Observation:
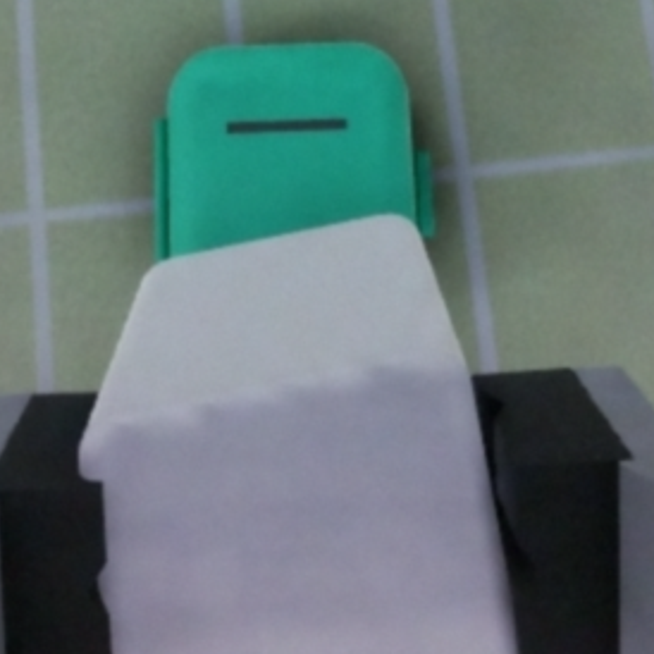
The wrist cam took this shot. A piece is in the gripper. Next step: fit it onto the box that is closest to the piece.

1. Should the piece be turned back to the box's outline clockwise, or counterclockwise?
clockwise

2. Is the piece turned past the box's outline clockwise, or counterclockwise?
counterclockwise

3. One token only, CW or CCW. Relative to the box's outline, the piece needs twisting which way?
CW

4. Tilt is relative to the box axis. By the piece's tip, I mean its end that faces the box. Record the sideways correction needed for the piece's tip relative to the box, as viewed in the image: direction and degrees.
Right, 2°

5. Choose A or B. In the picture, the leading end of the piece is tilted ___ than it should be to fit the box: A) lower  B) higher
B

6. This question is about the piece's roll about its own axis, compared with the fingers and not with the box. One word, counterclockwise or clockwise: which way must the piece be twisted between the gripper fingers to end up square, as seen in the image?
clockwise

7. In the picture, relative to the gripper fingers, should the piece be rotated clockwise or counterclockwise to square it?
It should be rotated clockwise.

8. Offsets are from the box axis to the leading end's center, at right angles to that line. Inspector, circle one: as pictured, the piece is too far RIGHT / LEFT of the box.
Right

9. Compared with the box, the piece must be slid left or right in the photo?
Left

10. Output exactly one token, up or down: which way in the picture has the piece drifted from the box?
down

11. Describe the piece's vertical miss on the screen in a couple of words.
Too far down
